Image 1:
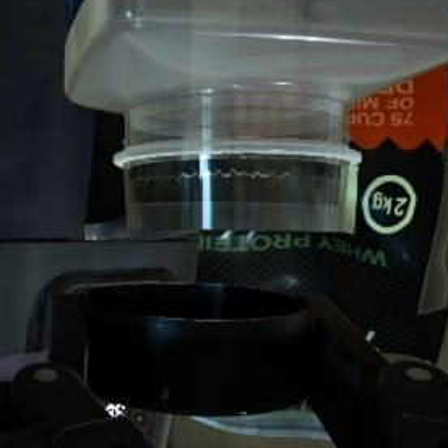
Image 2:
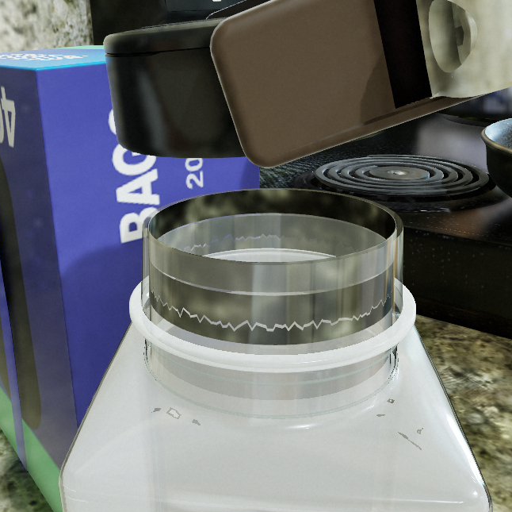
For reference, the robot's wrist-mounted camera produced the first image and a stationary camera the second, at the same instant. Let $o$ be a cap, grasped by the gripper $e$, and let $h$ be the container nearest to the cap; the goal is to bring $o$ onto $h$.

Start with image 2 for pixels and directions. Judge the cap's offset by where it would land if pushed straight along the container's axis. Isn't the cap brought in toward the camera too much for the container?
No
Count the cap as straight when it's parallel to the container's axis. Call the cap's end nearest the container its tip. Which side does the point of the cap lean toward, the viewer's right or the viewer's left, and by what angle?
The viewer's right, 3.3°
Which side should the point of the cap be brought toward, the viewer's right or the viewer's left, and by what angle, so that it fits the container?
The viewer's left, 3.3°
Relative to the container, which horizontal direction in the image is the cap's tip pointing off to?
Right
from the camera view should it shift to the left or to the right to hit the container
to the right
